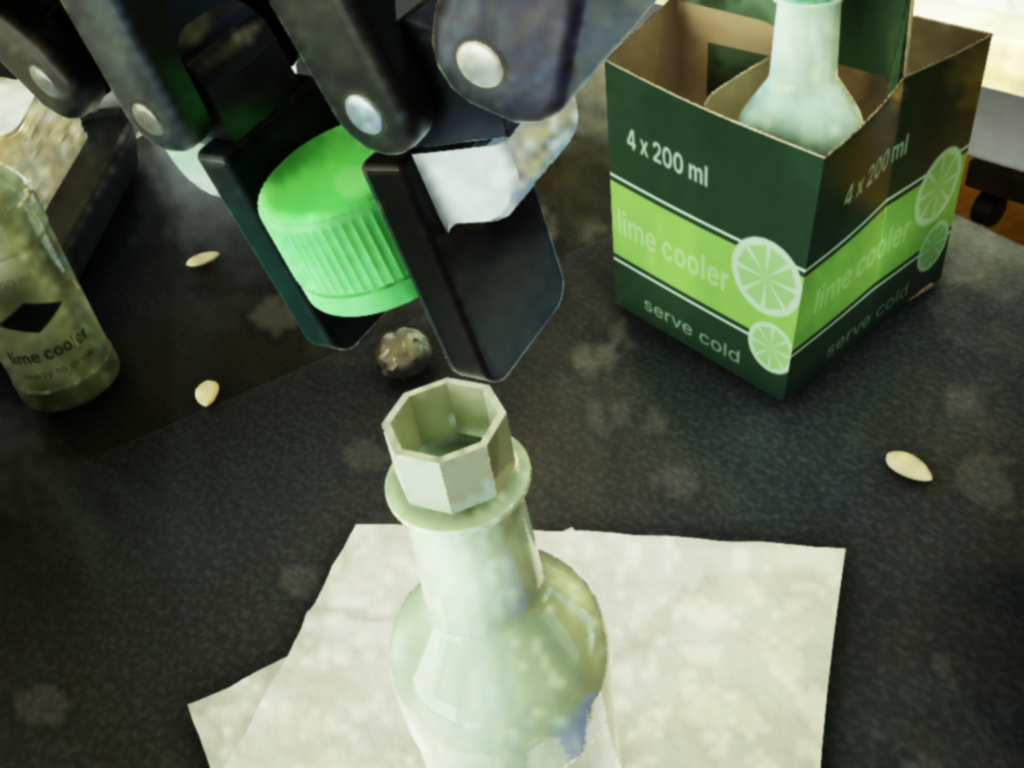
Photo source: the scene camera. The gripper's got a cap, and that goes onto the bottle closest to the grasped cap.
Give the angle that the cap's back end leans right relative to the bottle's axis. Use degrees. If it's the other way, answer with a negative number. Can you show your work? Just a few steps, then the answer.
Lower end at (389, 255)
10 mm back along its center line: (360, 198)
If it were straight, that would be at (375, 194)
The difference has a component of 14.8 px left
At about 7.38 px/mm, that's 14.8 / 7.38 = 2.0 mm
Its back end leans asin(2.0 / 10) = 12° that way, so its lower end points right
So: -12
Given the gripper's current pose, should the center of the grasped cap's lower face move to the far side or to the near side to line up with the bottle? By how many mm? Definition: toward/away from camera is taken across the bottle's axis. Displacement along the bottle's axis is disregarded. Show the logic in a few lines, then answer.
Lower end at (389, 255), bottle at (442, 418)
Gap along the axis ≈ 33.8 mm
Pushed straight on, it lands at (431, 427)
Its miss has a component of 6.0 px to the near side
Scale that way ≈ 3.99 px/mm
Offset = 6.0 / 3.99 = 1.5 mm
So: 1.5 mm to the far side
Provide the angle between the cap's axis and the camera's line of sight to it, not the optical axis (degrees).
59
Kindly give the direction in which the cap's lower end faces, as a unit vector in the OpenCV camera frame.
[0.31, 0.69, 0.65]
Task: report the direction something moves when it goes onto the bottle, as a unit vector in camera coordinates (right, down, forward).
[0.12, 0.75, 0.65]
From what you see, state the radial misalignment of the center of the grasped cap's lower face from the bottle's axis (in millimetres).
2.7
